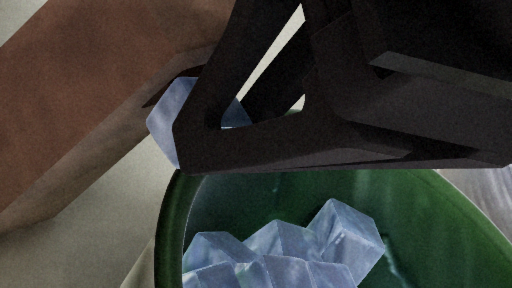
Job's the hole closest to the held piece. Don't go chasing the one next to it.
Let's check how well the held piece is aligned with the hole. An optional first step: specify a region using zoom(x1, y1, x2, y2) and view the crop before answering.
zoom(110, 0, 280, 170)
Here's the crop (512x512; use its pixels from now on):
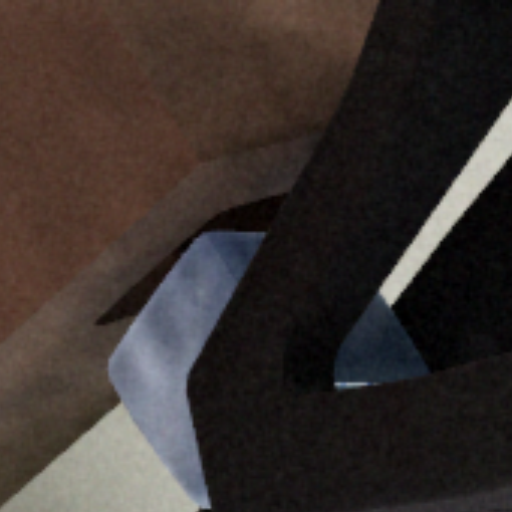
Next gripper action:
Tilt the held piece's back end 16° to the far side, pivoting on its leading end. Move the held piece 1.8 mm right and 2.6 mm to the far side. Then slide it straight in.
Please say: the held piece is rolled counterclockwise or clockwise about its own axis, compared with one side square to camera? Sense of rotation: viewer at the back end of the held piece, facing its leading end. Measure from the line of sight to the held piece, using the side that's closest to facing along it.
Counterclockwise
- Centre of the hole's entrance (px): (216, 252)
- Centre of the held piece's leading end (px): (217, 293)
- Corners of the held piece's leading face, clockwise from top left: (198, 221), (345, 226), (236, 361), (88, 360)
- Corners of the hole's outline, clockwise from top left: (83, 330), (217, 211), (348, 175), (215, 292)
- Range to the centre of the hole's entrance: 48.9 cm
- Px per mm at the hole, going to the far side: 2.5
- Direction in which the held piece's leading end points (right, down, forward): [-0.49, -0.75, 0.44]
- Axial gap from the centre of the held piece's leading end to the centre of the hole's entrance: 3.6 mm
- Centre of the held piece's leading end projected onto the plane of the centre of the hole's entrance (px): (195, 258)
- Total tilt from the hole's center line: 16°
